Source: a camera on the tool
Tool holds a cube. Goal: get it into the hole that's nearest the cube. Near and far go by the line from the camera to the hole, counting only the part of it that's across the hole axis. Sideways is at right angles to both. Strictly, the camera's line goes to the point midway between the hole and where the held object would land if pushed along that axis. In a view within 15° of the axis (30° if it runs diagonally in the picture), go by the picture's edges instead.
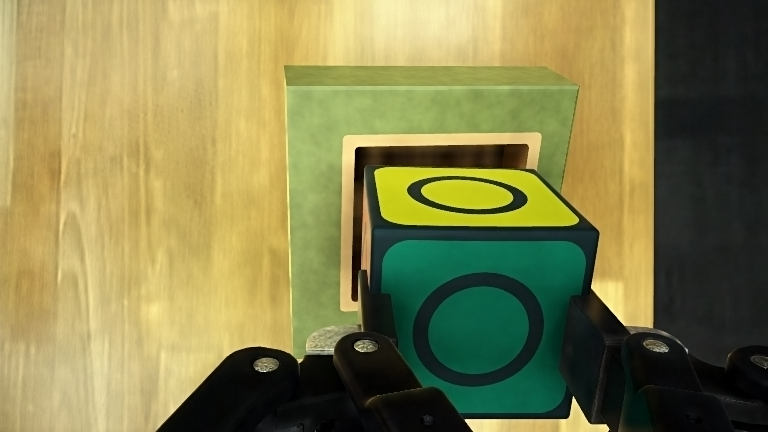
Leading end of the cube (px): x=444, y=245
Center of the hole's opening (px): x=437, y=225
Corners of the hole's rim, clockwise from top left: x=354, y=146, x=530, y=143, x=508, y=293, x=351, y=302
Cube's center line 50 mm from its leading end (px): x=474, y=321
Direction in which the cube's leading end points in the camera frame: [-0.06, -0.34, 0.94]
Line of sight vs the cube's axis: 24 degrees
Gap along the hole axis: 8 mm
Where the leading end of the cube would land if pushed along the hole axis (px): x=438, y=234
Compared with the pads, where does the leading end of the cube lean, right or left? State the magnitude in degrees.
0 degrees
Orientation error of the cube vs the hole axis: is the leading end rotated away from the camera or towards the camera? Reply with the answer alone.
Away
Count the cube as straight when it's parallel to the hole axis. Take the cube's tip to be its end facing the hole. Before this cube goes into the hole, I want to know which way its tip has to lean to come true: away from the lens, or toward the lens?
Toward the lens
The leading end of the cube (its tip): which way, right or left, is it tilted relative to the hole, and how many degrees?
Right, 3°
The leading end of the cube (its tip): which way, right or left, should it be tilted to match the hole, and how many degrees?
Left, 3°
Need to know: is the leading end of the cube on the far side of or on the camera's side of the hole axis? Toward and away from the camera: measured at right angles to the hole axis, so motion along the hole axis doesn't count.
Far side
